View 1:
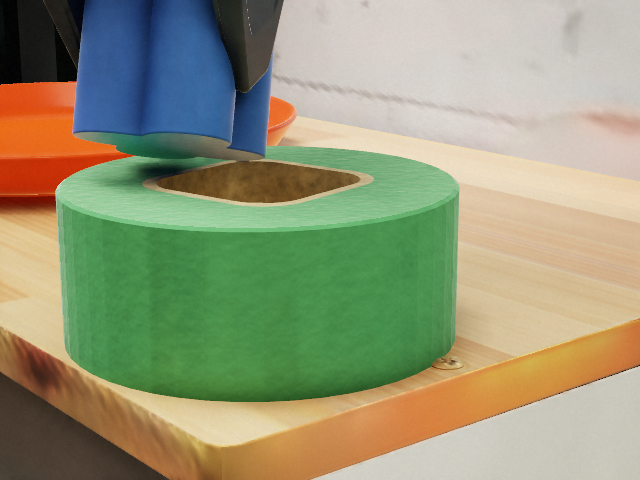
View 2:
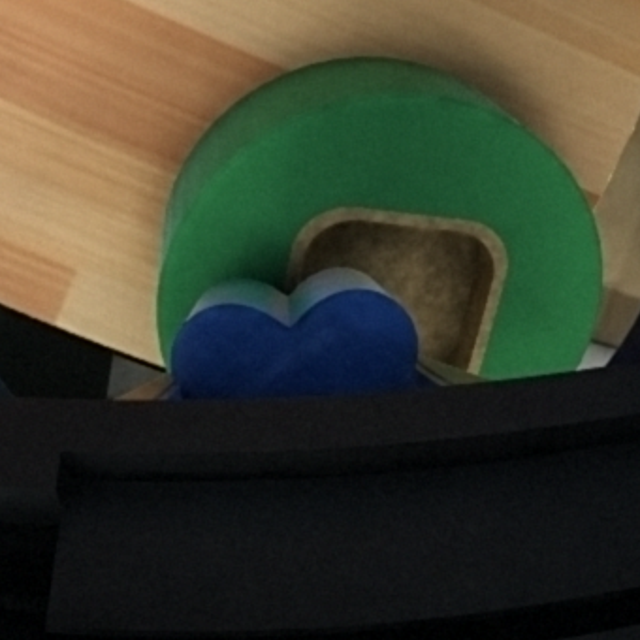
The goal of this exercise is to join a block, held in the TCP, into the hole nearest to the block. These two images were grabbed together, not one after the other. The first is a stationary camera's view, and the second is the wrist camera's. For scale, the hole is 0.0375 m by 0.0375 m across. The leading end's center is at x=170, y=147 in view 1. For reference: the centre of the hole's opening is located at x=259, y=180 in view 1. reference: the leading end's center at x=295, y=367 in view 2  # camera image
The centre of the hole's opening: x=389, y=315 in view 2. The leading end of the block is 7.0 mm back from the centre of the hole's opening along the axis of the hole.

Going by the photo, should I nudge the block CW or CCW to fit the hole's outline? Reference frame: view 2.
Nudge it 15.7° CW.
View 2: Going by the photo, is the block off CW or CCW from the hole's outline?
It's off 15.7° CCW.
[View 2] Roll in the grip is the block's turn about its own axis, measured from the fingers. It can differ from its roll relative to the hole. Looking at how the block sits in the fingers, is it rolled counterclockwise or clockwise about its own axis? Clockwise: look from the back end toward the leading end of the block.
counterclockwise
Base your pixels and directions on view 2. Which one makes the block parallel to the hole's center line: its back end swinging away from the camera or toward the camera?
away
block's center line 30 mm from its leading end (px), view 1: x=182, y=14
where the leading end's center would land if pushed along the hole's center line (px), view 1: x=171, y=178
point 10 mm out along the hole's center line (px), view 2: x=400, y=338
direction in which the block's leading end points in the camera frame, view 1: [-0.08, 0.99, -0.08]
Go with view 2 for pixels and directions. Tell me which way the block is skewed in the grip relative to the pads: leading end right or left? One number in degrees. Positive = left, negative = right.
0.3
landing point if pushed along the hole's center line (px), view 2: x=291, y=349
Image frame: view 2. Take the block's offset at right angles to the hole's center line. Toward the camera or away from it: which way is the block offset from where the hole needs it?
Away
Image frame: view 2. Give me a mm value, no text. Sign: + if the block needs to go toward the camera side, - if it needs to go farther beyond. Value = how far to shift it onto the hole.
0.9
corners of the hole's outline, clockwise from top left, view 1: x=137, y=184, x=250, y=158, x=377, y=177, x=269, y=207
